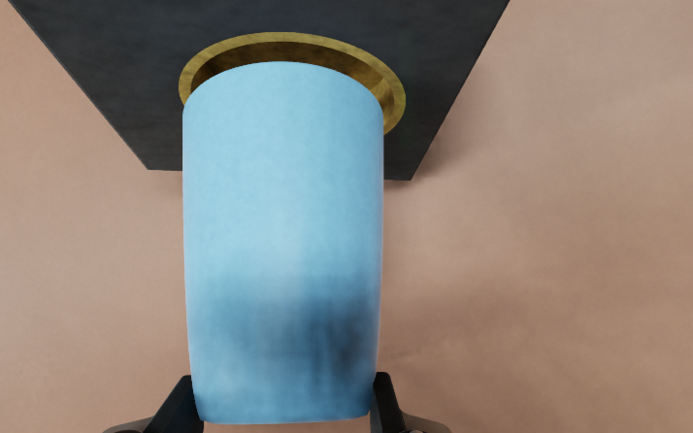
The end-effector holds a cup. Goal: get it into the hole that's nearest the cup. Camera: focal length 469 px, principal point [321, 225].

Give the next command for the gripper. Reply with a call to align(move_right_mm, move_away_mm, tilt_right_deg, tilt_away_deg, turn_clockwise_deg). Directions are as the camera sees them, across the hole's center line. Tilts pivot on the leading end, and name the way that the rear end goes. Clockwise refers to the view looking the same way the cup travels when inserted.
align(3.0, 2.2, -3, 5, 0)
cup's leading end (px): [284, 127]
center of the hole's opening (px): [293, 107]
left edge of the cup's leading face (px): [184, 124]
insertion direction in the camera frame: [0.03, -0.96, 0.29]
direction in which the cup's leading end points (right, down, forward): [-0.03, -0.93, 0.36]
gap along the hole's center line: 10.6 mm
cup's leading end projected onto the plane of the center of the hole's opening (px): [286, 103]
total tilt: 5.6°
